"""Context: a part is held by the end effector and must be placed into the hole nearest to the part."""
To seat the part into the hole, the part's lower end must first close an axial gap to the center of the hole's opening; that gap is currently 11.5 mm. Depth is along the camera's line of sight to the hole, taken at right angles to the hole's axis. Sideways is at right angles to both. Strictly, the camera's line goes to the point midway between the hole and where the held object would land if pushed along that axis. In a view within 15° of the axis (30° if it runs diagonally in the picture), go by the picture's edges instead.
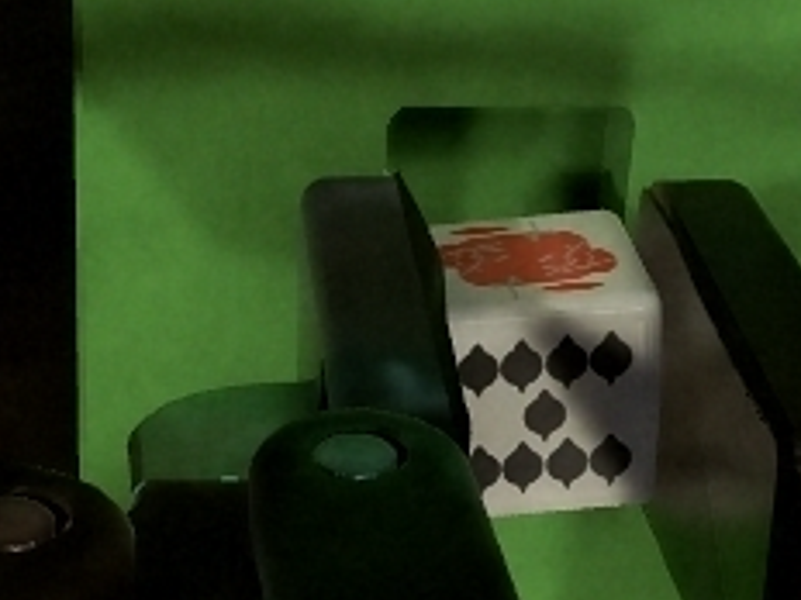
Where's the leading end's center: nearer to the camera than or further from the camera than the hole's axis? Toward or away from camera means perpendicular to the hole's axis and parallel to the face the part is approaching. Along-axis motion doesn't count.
further
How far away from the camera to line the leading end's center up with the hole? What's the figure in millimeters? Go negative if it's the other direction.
-2
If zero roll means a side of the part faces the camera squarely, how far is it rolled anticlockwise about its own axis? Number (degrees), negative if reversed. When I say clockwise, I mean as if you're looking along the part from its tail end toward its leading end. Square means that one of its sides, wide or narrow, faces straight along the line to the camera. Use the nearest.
-16.1
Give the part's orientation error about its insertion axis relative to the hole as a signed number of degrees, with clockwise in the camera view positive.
-5.5°
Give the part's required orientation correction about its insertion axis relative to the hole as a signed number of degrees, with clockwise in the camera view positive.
5.5°
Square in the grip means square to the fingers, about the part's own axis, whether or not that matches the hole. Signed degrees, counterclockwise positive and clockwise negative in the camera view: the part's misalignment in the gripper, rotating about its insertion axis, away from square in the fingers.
6.1°
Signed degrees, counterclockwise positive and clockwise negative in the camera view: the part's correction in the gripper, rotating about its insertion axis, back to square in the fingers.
-6.1°
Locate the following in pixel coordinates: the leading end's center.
[506, 314]
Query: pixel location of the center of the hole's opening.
[502, 221]
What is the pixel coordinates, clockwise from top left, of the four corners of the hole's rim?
[386, 107], [636, 105], [613, 329], [374, 331]
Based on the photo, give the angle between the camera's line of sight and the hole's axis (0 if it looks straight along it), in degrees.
25.0
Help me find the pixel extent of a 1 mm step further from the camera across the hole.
12.0
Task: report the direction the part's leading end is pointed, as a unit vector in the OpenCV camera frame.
[-0.02, -0.48, 0.88]
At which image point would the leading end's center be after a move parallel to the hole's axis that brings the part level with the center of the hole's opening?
[484, 249]
